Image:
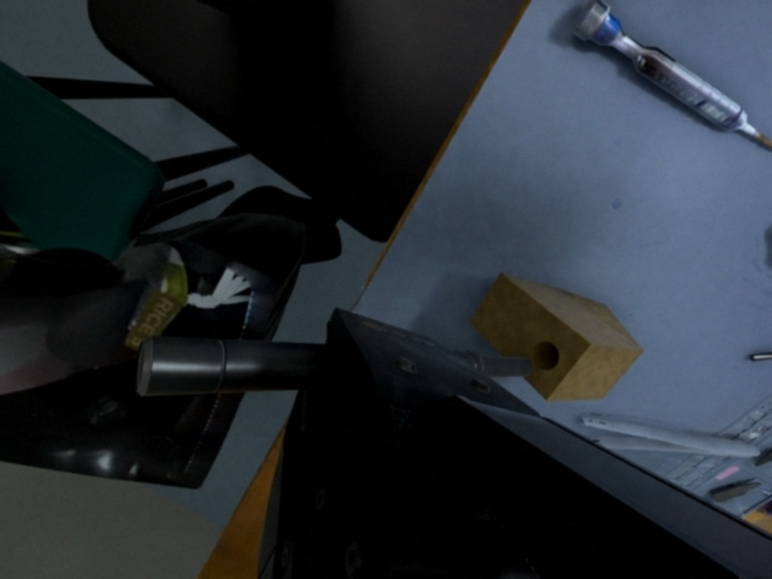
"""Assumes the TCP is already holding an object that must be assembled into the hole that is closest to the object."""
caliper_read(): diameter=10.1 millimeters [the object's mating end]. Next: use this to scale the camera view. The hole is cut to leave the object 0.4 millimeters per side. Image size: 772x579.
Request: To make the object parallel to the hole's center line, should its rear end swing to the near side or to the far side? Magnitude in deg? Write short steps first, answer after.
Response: Leading end at (526, 367)
50 mm back along its center line: (426, 366)
If it were straight, that would be at (424, 362)
The difference has a component of 2.4 px to the near side
At about 2.47 px/mm, that's 2.4 / 2.47 = 1.0 mm
Its rear end leans asin(1.0 / 50) = 1° that way, so its leading end points to the far side
Final answer: far side, 1°
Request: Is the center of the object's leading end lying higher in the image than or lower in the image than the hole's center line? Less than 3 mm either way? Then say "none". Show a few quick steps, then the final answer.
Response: Leading end at (526, 367), hole at (545, 355)
Gap along the axis ≈ 13.8 mm
Pushed straight in, it lands at (547, 368)
Its miss has a component of 12.2 px toward the bottom of the picture
Scale that way ≈ 2.67 px/mm
Offset = 12.2 / 2.67 = 4.6 mm
Final answer: lower
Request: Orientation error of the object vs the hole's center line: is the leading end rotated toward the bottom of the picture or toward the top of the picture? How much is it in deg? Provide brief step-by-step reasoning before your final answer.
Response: Leading end at (526, 367)
50 mm back along its center line: (426, 366)
If it were straight, that would be at (424, 362)
The difference has a component of 4.0 px toward the bottom of the picture
At about 3.62 px/mm, that's 4.0 / 3.62 = 1.1 mm
Its rear end leans asin(1.1 / 50) = 1° that way, so its leading end points toward the top of the picture
Final answer: up, 1°
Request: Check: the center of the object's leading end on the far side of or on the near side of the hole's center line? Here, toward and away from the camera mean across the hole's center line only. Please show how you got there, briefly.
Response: Leading end at (526, 367), hole at (545, 355)
Gap along the axis ≈ 13.8 mm
Pushed straight in, it lands at (547, 368)
Its miss has a component of 1.6 px to the near side
Scale that way ≈ 2.46 px/mm
Offset = 1.6 / 2.46 = 0.7 mm
Final answer: near side
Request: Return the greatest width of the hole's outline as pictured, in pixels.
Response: 29 px
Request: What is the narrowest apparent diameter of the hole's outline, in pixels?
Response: 26 px
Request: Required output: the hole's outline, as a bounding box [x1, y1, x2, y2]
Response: [532, 341, 559, 370]
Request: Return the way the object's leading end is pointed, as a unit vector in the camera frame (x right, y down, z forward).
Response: [0.78, 0.12, 0.62]
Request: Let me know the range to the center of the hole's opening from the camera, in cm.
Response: 16.5 cm
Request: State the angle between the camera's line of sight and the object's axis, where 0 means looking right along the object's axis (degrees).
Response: 32°
